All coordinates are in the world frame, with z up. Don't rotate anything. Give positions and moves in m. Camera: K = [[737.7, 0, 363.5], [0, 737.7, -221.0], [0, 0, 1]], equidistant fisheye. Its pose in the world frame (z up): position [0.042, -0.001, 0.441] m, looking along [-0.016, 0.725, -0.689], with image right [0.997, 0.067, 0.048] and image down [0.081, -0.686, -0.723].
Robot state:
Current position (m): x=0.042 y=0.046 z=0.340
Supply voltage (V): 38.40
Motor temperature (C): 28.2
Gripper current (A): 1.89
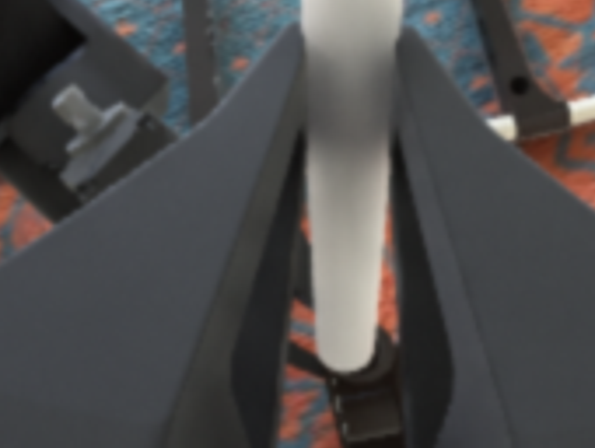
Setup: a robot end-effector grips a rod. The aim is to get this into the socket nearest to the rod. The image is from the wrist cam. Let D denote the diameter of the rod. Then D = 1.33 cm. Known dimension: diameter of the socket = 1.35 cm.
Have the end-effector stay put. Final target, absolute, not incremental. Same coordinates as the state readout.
x=0.042 y=0.046 z=0.340

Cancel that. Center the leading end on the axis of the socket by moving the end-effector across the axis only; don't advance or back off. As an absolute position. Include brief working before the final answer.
Now at x=0.042 y=0.046 z=0.340
Move by x=0.004 y=0.000 z=0.000
x: 0.042 + 0.004 = 0.046
y: 0.046 + 0.000 = 0.046
z: 0.340 + 0.000 = 0.340
So: x=0.046 y=0.046 z=0.340

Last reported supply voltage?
38.40 V
